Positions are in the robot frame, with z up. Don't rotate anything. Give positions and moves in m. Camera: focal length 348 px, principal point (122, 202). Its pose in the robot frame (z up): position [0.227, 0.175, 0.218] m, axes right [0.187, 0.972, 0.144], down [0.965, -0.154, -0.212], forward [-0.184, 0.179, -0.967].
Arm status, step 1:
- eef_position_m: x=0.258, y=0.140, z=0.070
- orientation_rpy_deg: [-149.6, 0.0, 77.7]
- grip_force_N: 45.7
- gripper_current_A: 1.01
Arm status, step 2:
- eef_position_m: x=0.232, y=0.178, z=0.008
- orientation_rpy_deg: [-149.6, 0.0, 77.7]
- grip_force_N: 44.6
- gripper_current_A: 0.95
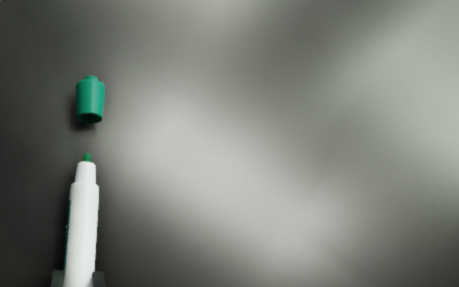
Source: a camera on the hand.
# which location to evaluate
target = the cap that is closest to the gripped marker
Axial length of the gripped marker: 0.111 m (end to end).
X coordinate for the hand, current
0.232
